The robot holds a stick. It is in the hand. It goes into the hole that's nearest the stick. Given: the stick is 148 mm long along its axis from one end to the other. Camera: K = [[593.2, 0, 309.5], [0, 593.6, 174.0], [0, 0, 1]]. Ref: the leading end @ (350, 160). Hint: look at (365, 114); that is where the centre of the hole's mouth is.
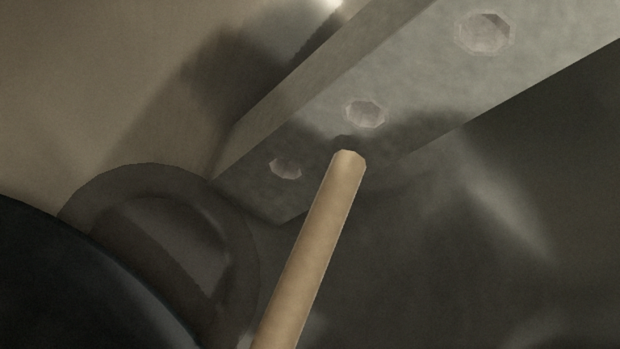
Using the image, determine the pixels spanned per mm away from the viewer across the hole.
2.0
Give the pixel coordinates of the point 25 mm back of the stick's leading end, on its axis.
(323, 225)
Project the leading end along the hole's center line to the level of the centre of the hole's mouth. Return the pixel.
(361, 123)
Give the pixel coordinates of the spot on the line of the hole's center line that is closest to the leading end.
(354, 152)
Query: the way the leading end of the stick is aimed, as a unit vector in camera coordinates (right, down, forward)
[0.35, -0.77, 0.53]
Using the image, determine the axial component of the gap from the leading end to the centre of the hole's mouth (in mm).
15.9
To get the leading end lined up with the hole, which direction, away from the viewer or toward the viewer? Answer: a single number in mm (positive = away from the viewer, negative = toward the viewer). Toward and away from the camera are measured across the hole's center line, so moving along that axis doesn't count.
-4.7
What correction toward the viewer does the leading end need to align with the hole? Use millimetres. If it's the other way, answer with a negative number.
+4.7
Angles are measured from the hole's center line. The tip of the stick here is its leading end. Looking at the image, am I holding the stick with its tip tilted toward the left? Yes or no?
No
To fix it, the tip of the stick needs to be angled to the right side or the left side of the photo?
It needs to be angled to the left side.
